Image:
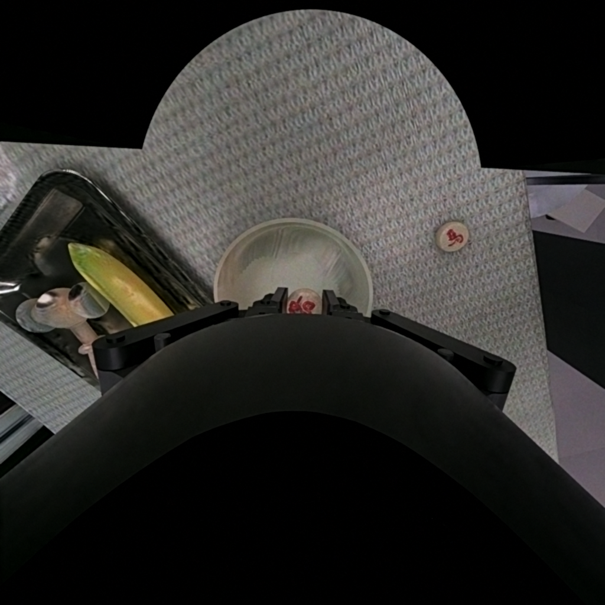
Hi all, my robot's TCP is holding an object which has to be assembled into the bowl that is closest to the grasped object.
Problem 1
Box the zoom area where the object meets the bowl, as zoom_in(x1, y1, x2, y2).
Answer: zoom_in(180, 110, 490, 420)
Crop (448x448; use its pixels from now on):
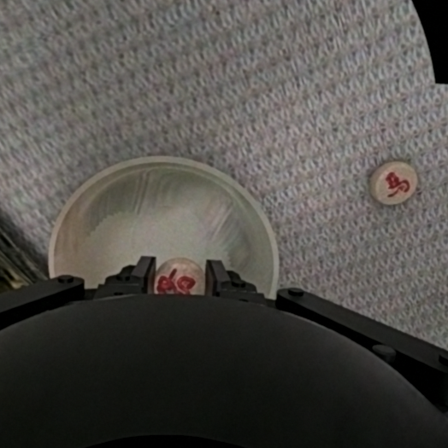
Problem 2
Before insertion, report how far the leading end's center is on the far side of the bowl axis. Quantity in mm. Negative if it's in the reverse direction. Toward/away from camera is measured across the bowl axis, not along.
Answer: -6
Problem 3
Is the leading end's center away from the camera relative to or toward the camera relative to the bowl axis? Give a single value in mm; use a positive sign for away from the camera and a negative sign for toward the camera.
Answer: -6
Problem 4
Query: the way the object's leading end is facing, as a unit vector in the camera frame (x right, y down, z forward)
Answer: [0.02, -0.35, 0.94]
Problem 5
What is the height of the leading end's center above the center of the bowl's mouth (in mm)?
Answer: 16 mm
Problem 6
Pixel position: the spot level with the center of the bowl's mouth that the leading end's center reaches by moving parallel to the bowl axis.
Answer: (180, 267)
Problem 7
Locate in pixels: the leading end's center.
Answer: (179, 280)
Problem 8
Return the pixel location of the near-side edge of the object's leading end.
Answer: (182, 256)
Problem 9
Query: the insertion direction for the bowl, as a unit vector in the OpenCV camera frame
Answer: [0.03, -0.41, 0.91]
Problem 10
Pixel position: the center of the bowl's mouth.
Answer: (162, 275)
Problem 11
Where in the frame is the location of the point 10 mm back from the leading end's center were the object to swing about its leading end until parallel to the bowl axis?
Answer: (179, 289)
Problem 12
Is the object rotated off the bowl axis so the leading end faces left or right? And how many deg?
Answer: 0 degrees
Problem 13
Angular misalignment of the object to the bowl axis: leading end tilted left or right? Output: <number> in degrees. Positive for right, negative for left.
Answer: 0
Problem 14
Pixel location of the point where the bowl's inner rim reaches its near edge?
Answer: (174, 163)
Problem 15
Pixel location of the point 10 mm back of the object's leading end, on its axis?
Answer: (179, 287)
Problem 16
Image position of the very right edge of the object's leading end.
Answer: (204, 282)
